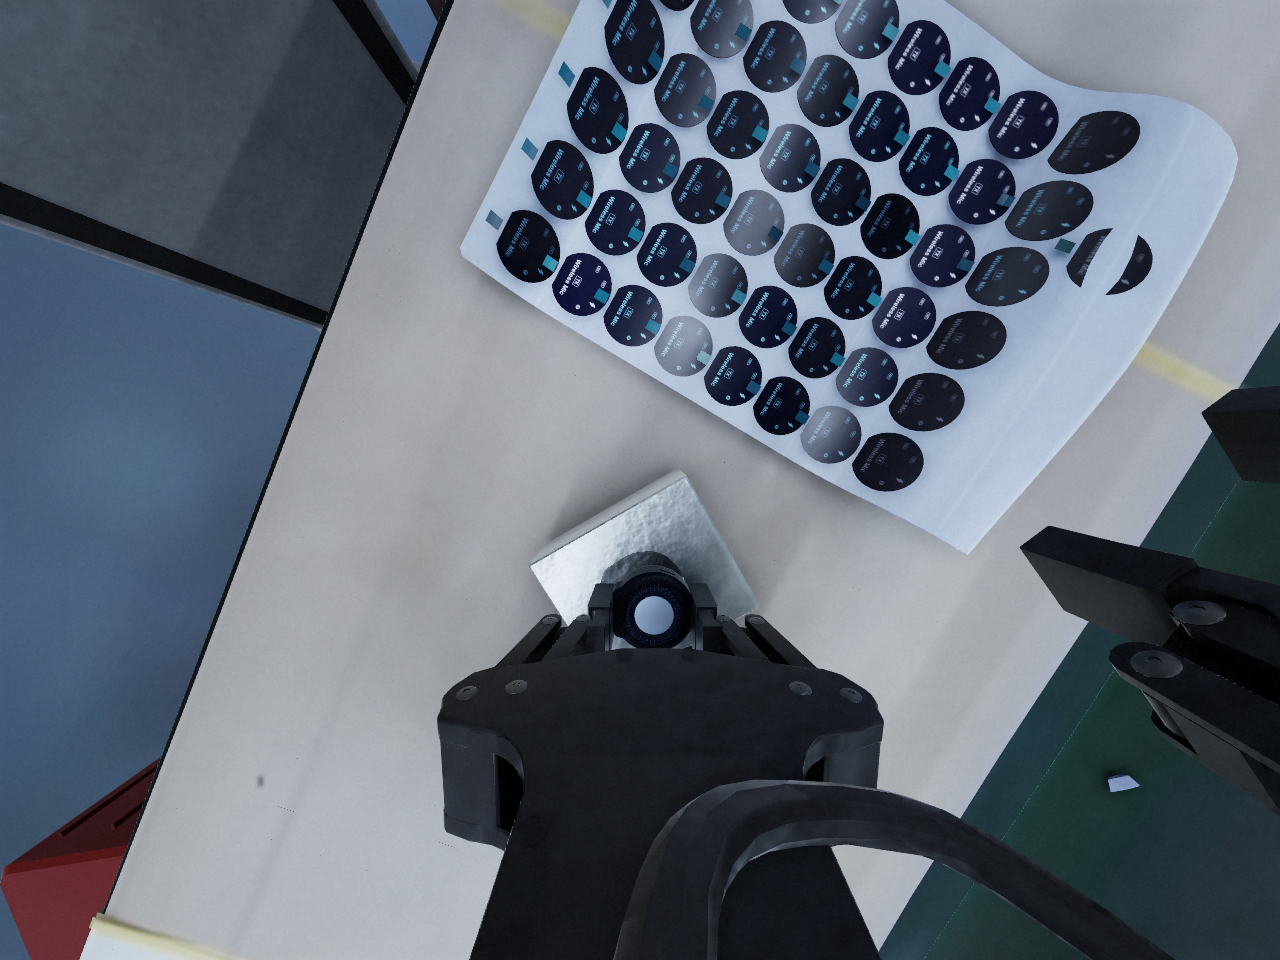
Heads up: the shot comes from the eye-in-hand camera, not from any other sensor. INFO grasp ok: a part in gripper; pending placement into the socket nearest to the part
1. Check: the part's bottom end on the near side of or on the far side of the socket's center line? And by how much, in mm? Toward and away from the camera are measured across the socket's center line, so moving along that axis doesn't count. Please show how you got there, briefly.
Leading end at (650, 602), socket at (642, 590)
Gap along the axis ≈ 3.8 mm
Pushed straight in, it lands at (650, 598)
Its miss has a component of 8.2 px to the far side
Scale that way ≈ 2.45 px/mm
Offset = 8.2 / 2.45 = 3.3 mm
Answer: far side, 3.3 mm

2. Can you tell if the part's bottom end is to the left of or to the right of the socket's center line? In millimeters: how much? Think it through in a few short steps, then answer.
Leading end at (650, 602), socket at (642, 590)
Gap along the axis ≈ 3.8 mm
Pushed straight in, it lands at (650, 598)
Its miss has a component of 7.1 px right
Scale that way ≈ 2.56 px/mm
Offset = 7.1 / 2.56 = 2.8 mm
Answer: right, 2.8 mm
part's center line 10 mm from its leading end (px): (651, 613)
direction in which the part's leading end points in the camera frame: [0.00, -0.06, 1.00]
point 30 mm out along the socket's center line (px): (644, 629)
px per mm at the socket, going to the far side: 2.5
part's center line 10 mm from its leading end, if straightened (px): (652, 614)
